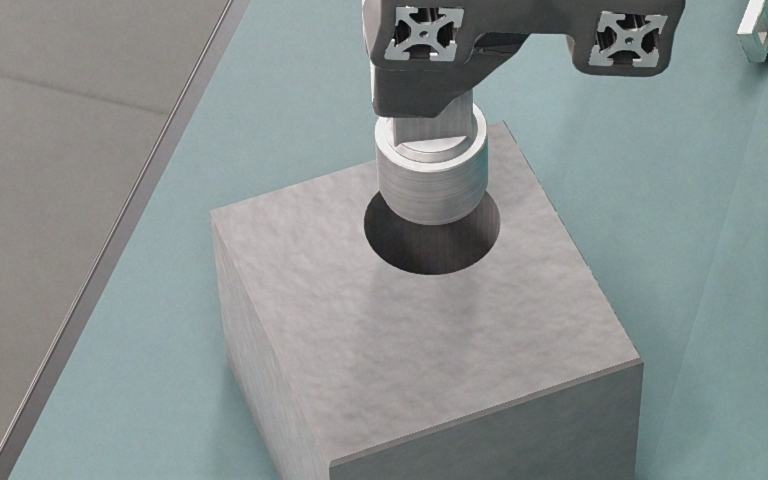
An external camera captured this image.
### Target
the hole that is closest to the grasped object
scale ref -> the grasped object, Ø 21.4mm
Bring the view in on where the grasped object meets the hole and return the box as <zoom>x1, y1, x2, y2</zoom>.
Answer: <zoom>330, 100, 560, 330</zoom>
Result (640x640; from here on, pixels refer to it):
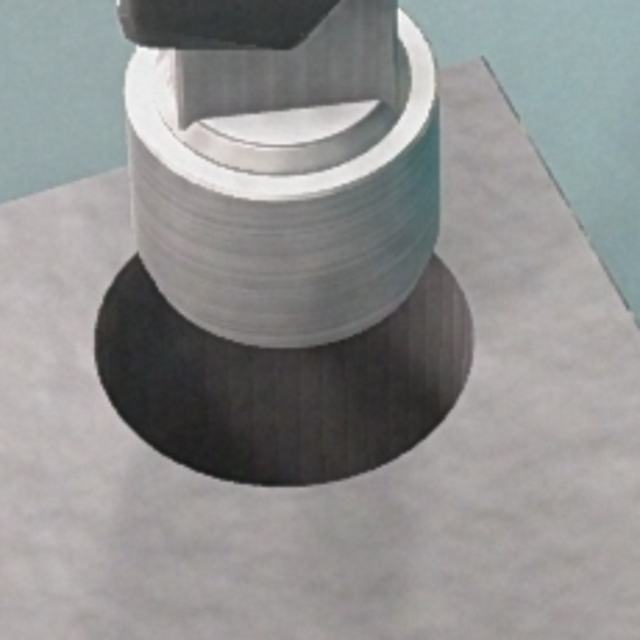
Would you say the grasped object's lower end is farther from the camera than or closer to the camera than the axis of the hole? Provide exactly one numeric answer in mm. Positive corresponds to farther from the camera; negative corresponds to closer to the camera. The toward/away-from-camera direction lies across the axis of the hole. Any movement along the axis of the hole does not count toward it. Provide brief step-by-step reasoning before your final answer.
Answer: Bottom at (287, 244), hole at (283, 340)
Gap along the axis ≈ 10.5 mm
Pushed straight in, it lands at (289, 342)
Its miss has a component of 2.8 px closer to the camera
Scale that way ≈ 10.77 px/mm
Offset = 2.8 / 10.77 = 0.3 mm
Final answer: -0.3
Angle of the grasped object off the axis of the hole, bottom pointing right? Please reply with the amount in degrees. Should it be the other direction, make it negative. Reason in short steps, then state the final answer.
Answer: Bottom at (287, 244)
10 mm back along its center line: (284, 147)
If it were straight, that would be at (286, 148)
The difference has a component of 1.9 px left
At about 14.6 px/mm, that's 1.9 / 14.6 = 0.1 mm
Its rear end leans asin(0.1 / 10) = 1° that way, so its bottom points right
Final answer: 1
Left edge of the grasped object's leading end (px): (141, 248)
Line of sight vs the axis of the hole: 40°
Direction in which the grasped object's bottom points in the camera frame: [0.04, 0.65, 0.76]
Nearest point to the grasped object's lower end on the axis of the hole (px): (282, 242)
